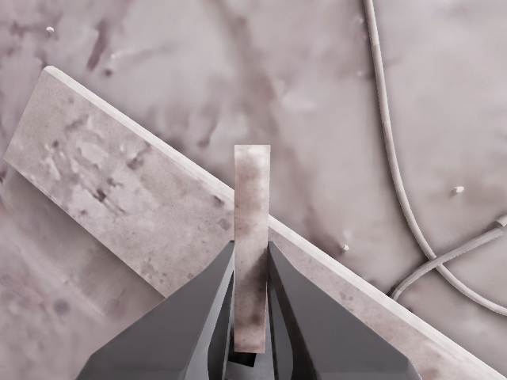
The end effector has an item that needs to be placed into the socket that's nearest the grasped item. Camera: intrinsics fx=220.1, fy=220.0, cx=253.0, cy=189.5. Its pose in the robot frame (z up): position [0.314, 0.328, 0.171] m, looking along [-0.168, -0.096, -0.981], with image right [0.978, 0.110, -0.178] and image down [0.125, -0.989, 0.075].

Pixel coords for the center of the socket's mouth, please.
(241, 350)

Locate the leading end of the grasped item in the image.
(249, 340)

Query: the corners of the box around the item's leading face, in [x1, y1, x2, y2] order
[233, 329, 264, 354]

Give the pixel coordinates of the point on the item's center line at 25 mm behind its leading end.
(250, 300)

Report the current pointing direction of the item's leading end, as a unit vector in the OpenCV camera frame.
[-0.02, 0.99, 0.17]

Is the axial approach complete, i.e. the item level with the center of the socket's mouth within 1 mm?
no

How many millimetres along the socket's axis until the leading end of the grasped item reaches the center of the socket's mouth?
6.4 mm

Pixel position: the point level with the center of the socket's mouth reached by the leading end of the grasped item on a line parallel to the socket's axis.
(248, 351)

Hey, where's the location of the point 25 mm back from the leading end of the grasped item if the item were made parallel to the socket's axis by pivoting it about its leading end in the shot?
(254, 298)

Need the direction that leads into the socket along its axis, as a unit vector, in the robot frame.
[0.00, -1.00, 0.00]

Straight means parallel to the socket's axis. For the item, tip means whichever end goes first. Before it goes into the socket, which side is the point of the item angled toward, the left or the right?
It's angled toward the right.

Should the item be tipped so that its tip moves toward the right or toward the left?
Its tip should move toward the left.

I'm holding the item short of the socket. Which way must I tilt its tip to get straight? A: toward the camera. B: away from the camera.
A

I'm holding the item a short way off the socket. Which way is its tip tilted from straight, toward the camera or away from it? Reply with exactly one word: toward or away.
away

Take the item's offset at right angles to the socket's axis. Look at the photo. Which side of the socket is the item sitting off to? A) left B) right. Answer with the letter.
B

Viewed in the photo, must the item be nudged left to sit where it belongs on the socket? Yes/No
Yes

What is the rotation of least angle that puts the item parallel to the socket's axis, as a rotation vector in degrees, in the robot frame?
[-5, 0, -5]

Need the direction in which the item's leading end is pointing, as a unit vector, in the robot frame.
[0.08, -0.99, -0.09]

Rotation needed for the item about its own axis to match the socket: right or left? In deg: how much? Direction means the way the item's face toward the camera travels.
left, 9°
